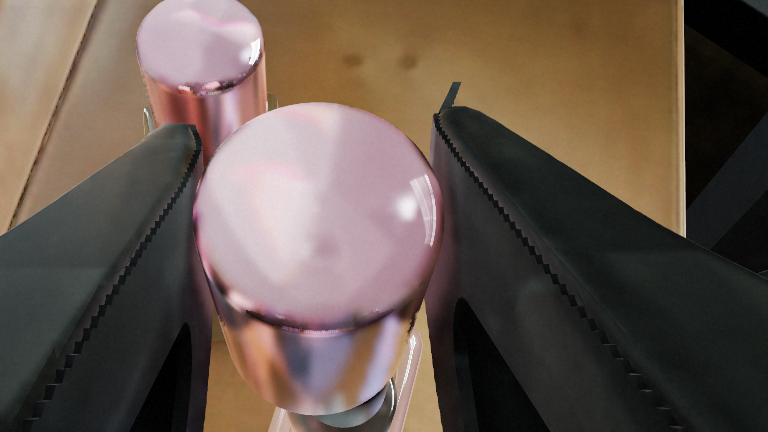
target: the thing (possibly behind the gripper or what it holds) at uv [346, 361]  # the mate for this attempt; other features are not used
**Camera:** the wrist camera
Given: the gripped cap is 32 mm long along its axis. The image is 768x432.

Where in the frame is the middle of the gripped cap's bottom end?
[317, 324]

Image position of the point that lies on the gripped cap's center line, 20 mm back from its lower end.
[319, 255]

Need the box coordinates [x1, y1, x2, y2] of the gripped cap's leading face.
[226, 241, 407, 415]

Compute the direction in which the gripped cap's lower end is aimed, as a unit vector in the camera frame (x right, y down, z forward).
[-0.07, 0.41, 0.91]

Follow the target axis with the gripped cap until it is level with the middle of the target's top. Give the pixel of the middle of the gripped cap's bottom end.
[315, 376]

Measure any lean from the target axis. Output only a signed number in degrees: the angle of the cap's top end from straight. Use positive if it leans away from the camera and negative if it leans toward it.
-4

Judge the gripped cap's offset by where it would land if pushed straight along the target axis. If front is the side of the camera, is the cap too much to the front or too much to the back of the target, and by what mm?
Too much to the front, 2.3 mm.
